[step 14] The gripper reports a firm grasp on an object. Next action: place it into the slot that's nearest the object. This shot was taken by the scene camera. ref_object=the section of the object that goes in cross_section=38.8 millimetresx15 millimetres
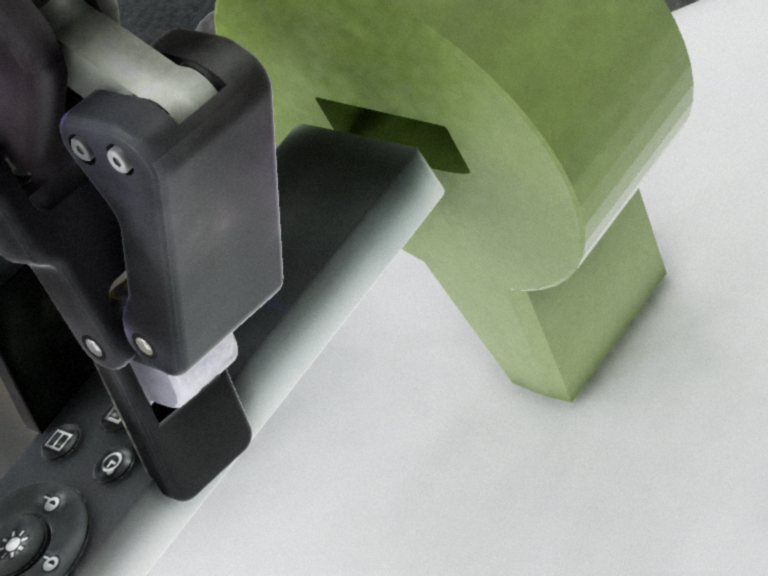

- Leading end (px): [373, 157]
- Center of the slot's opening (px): [392, 137]
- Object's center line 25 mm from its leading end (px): [304, 242]
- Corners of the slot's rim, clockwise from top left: [313, 96], [445, 126], [474, 178], [343, 146]
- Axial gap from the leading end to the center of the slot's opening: 6.7 mm
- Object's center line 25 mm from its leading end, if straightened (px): [303, 241]
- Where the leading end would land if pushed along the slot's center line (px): [391, 135]

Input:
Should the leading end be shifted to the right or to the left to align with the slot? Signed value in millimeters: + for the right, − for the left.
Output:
0.4

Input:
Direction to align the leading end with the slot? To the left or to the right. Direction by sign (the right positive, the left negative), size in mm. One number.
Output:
0.4

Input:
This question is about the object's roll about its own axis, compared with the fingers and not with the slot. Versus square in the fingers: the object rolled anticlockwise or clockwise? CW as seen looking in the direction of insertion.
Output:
Anticlockwise

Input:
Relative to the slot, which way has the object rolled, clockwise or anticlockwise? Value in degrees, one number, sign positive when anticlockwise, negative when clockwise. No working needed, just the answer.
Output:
3

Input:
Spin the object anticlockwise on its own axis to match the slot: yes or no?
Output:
No

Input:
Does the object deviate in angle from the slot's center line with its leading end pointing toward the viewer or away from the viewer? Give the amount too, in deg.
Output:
Toward, 1°

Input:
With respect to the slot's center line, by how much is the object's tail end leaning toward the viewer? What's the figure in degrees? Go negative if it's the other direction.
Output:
-1

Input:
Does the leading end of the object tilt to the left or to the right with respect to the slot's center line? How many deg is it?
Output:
Left, 1°

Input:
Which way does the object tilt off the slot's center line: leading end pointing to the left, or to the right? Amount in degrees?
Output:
Left, 1°
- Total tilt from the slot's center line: 1°
